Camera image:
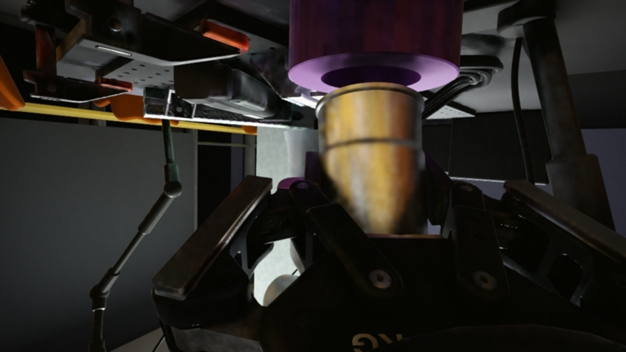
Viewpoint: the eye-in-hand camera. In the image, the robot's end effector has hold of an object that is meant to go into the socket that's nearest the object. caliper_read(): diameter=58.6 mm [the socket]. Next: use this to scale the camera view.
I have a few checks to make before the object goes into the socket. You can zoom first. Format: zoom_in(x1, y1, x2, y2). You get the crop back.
zoom_in(260, 10, 530, 280)
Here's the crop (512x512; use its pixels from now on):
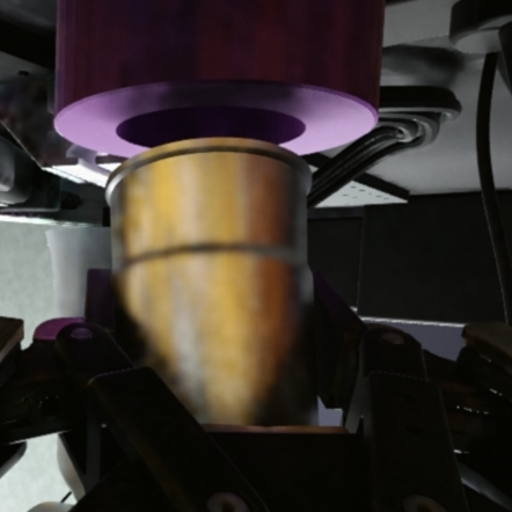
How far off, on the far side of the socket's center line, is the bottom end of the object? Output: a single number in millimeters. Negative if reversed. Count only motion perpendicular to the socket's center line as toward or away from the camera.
-18
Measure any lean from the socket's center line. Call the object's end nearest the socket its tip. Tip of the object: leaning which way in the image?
Left
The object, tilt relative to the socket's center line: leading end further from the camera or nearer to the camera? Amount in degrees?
Further, 16°
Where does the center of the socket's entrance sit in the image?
[207, 133]
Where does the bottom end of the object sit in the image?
[205, 189]
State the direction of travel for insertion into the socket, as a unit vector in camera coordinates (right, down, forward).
[0.03, -1.00, -0.07]
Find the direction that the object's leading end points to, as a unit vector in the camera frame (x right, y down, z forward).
[0.02, -0.98, 0.22]
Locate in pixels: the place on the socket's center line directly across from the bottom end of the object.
[205, 197]
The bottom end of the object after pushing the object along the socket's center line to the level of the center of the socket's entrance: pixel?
[208, 117]
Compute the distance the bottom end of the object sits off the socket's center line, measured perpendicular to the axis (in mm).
18 mm
